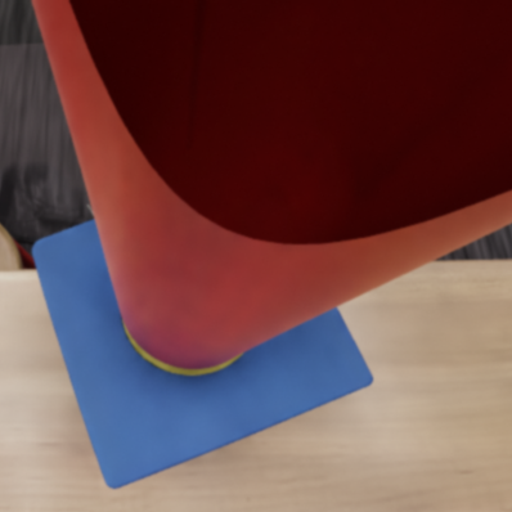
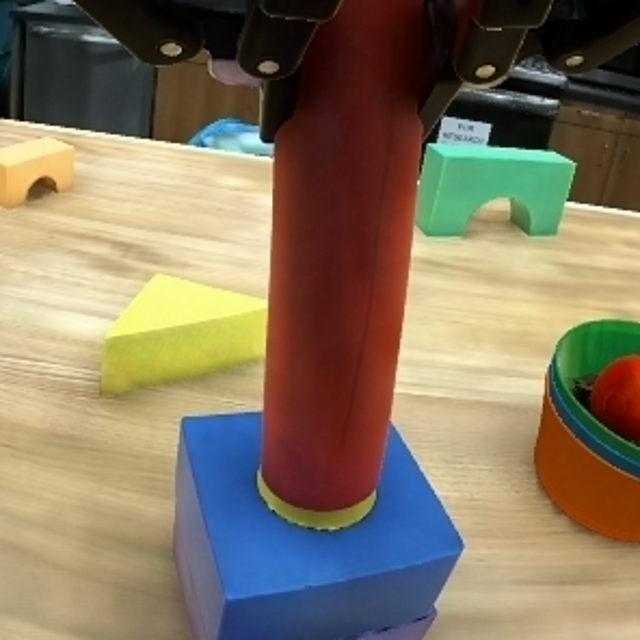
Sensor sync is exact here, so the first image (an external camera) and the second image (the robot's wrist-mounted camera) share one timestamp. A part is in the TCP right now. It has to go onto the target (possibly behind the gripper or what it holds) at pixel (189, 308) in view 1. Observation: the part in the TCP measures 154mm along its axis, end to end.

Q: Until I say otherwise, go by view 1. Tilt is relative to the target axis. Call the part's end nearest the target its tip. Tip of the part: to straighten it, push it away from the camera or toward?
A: Toward
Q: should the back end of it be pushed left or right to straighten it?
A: left
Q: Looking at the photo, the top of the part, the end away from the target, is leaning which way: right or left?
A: right
